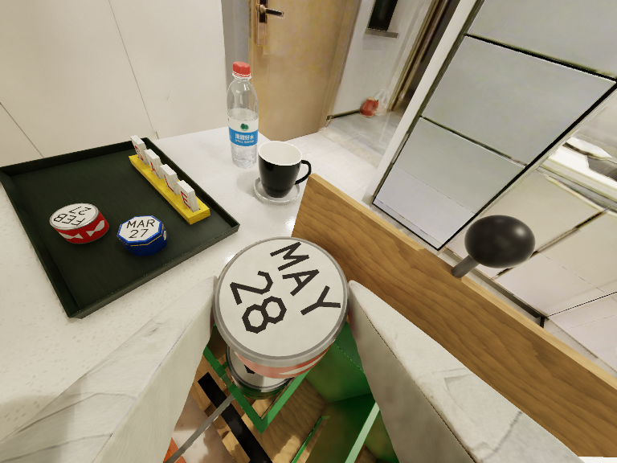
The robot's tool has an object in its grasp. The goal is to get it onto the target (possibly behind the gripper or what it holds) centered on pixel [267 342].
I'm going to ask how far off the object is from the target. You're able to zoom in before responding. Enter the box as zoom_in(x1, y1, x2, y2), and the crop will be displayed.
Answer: zoom_in(160, 243, 380, 463)
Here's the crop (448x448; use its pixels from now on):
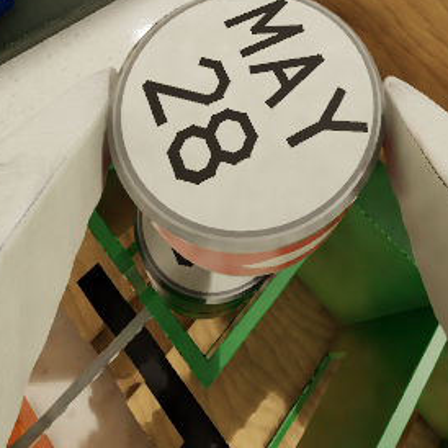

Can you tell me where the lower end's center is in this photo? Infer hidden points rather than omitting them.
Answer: (252, 152)

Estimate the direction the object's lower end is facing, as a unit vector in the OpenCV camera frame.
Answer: [-0.08, 0.64, 0.76]

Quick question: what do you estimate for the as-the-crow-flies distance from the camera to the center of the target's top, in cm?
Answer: 16.8 cm

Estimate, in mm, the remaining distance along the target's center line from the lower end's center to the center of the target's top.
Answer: Can't tell exactly when looking along the axis: about 38 to 56 mm. A look from the side would help.

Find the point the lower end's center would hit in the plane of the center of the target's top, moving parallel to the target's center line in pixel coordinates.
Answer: (237, 201)

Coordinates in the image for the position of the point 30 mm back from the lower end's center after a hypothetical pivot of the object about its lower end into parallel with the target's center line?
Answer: (267, 101)

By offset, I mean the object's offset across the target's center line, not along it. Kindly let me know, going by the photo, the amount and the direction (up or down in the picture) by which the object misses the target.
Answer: Up, 0.9 mm

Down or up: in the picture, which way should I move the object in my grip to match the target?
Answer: down

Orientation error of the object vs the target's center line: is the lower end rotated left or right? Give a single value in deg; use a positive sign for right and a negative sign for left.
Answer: 6

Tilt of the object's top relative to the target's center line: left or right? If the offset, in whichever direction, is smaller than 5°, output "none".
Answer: left

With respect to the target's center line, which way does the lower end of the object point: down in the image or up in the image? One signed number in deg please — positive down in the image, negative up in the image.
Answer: -1

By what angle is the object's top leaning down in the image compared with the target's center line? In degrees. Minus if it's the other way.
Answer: 1
